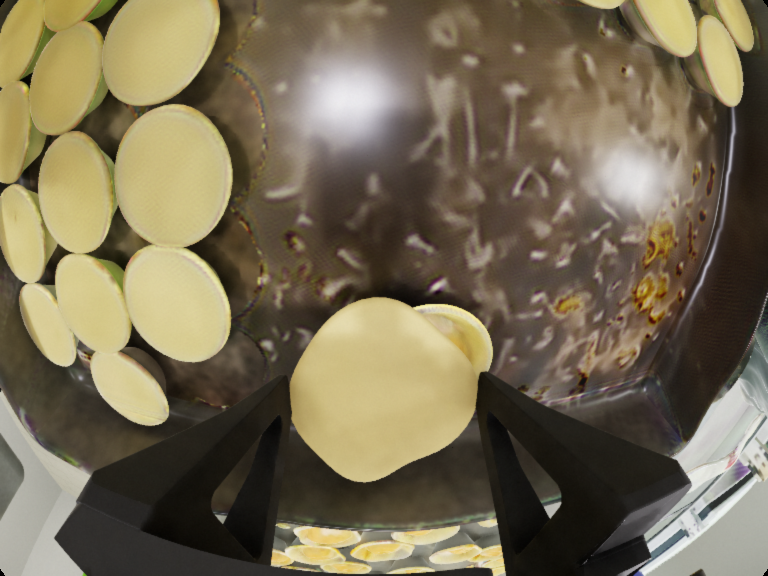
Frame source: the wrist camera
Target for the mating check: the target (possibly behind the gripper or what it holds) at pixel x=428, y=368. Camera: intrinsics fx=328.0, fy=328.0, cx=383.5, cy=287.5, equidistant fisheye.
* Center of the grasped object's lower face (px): [384, 389]
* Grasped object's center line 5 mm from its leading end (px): [384, 396]
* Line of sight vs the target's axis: 40°
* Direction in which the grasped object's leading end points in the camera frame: [-0.01, -0.24, 0.97]
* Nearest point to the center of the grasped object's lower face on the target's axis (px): [433, 385]
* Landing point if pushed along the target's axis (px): [382, 371]
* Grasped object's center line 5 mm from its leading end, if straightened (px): [385, 399]
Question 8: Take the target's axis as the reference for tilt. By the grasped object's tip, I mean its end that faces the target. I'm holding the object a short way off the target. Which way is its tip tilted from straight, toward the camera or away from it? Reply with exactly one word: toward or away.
away
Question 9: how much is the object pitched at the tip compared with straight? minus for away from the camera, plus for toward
-11°
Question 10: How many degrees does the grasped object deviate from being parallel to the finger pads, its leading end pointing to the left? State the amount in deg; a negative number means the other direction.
0
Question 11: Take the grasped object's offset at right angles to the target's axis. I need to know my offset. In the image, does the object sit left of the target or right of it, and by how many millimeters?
Left of it, 17.7 mm
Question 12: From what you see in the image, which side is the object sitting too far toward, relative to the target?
The left
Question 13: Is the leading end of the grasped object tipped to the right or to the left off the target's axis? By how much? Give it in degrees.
1° right
